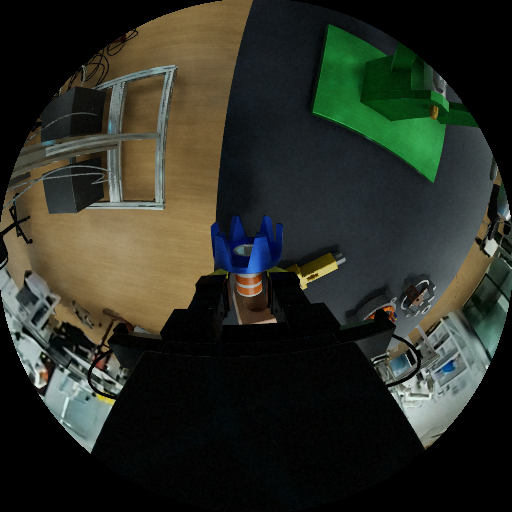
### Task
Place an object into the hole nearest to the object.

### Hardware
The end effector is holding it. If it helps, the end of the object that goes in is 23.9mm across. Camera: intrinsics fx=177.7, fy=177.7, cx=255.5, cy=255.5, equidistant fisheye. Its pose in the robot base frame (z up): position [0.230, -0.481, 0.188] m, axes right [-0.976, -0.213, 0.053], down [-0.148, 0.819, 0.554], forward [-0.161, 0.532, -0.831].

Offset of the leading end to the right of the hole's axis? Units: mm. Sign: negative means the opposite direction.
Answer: -6.9
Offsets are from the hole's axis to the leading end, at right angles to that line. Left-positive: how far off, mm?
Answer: 6.9 mm
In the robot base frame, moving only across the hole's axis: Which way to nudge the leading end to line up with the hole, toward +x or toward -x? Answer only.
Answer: -x
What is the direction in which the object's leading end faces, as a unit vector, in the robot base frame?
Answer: [-0.23, 0.97, 0.11]
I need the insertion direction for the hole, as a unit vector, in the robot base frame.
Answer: [-0.23, 0.97, 0.00]
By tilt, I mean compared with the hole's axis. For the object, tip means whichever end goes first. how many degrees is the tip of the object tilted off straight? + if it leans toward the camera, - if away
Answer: +6°
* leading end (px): (249, 288)
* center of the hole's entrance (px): (256, 301)
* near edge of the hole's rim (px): (257, 312)
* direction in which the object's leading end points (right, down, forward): [0.02, 0.89, 0.46]
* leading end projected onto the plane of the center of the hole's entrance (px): (250, 303)
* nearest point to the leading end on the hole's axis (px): (256, 287)
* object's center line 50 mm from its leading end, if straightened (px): (247, 242)
